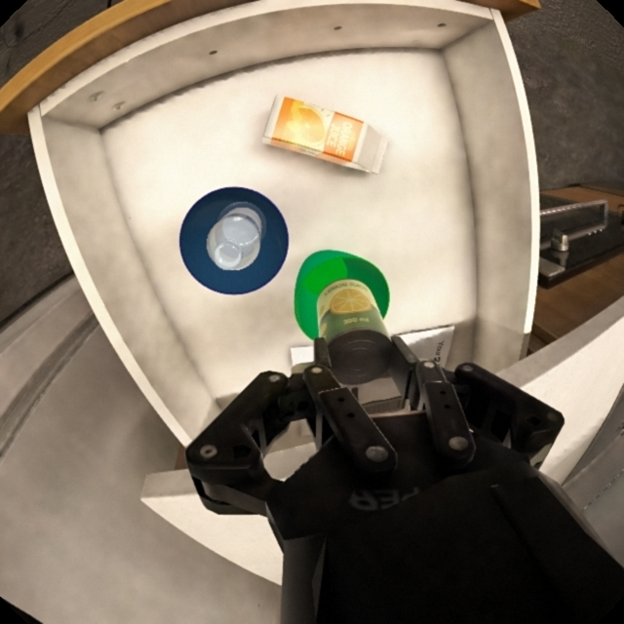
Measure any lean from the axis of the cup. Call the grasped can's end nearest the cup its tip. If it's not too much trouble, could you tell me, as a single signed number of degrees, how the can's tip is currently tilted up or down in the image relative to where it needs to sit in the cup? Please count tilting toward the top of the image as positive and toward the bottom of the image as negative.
+7°
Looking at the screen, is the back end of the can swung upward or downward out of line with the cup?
downward
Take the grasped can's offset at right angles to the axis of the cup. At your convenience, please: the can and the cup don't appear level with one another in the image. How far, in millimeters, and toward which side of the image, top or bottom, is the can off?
Toward the top, 5.2 mm
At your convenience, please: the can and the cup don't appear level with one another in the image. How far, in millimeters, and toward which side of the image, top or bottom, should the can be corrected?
Toward the bottom, 5.2 mm
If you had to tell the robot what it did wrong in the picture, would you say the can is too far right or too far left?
I'd say it's too far left.
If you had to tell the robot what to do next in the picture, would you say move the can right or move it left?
I'd say move it right.
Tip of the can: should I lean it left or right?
Left.
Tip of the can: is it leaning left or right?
Right.
